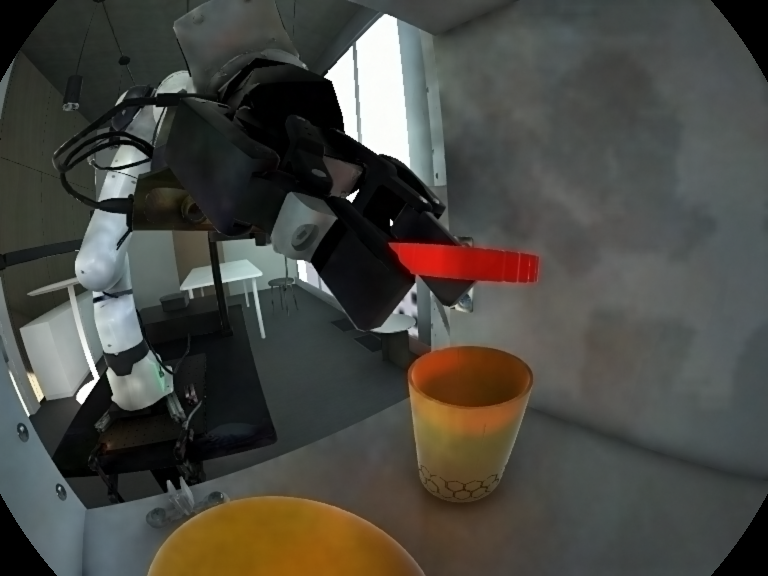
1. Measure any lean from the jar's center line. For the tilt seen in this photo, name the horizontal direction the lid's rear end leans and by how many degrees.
Right, 5°
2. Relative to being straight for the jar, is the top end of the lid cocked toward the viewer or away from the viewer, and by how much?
Away from the viewer, 8°
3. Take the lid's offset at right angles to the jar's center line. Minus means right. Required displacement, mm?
-5.3 mm
